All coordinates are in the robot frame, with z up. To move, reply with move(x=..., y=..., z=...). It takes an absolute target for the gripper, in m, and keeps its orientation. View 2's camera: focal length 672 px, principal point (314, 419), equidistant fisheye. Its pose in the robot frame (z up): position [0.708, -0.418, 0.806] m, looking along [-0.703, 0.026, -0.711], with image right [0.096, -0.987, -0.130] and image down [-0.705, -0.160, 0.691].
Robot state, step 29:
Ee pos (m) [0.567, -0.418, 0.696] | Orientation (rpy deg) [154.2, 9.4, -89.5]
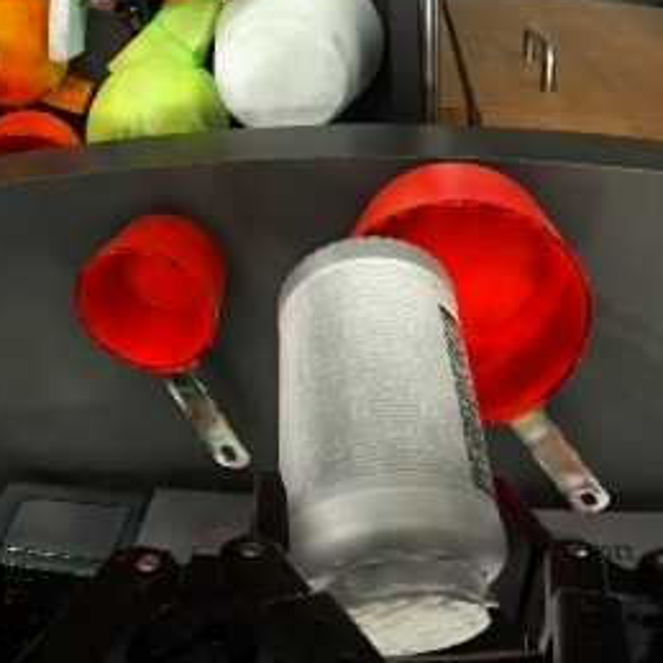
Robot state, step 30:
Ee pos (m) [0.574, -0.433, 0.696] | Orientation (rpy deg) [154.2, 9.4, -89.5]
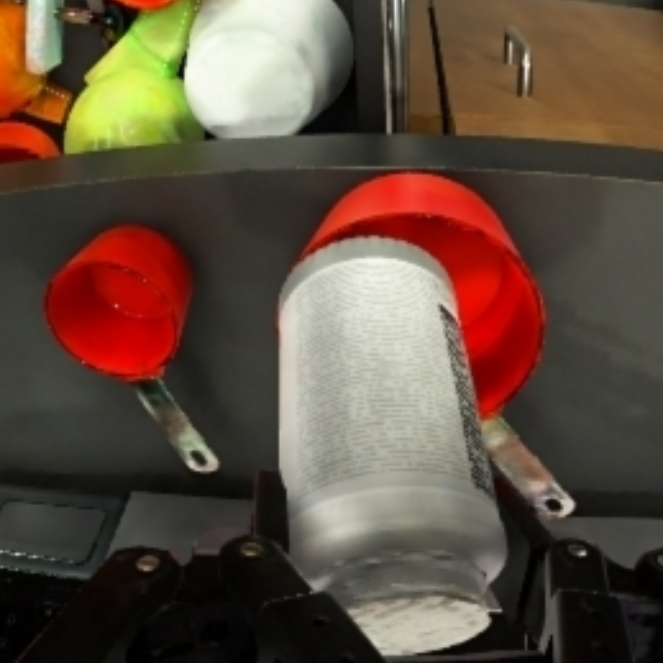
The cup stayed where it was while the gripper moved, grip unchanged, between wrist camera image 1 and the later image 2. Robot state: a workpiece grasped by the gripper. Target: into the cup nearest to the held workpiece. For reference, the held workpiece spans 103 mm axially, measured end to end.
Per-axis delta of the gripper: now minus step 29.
[0.007, -0.015, 0.000]
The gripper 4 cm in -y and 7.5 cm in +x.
move(x=0.649, y=-0.473, z=0.696)
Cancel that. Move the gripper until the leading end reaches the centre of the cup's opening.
move(x=0.552, y=-0.451, z=0.683)
